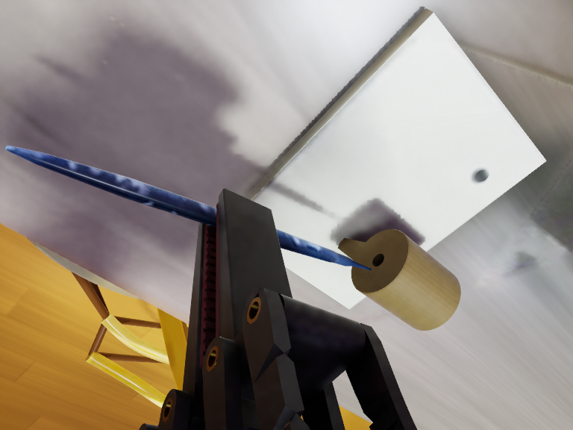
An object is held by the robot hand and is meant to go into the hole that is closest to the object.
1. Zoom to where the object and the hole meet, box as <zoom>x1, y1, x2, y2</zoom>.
<zoom>290, 210, 390, 310</zoom>
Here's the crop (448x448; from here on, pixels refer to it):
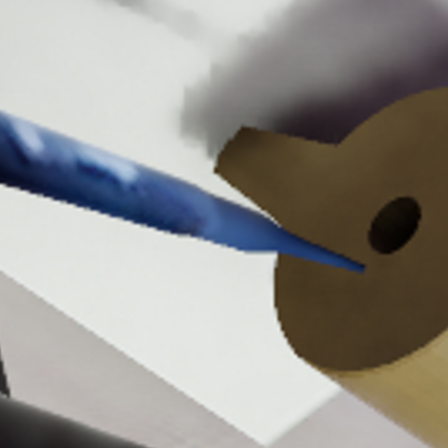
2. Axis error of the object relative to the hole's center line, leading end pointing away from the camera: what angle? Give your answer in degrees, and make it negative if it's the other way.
7.1
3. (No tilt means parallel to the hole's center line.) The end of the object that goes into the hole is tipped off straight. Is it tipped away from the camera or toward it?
away
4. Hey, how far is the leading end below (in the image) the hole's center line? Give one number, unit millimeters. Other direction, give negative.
6
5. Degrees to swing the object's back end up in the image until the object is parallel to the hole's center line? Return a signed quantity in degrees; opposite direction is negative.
12.8
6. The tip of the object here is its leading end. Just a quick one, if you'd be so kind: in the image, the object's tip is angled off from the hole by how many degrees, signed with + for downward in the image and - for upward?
-12.8°
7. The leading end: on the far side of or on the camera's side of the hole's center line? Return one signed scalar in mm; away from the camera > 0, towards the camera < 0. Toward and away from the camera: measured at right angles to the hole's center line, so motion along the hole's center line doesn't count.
-3
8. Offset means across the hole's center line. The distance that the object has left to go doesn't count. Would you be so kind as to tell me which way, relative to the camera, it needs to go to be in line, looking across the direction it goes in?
Away from the camera
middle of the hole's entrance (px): (394, 225)
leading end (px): (362, 268)
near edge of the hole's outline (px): (412, 237)
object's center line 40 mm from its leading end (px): (88, 177)
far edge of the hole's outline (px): (377, 213)
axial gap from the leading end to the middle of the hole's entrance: 2 mm
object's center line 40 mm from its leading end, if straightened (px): (112, 87)
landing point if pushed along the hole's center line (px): (375, 278)
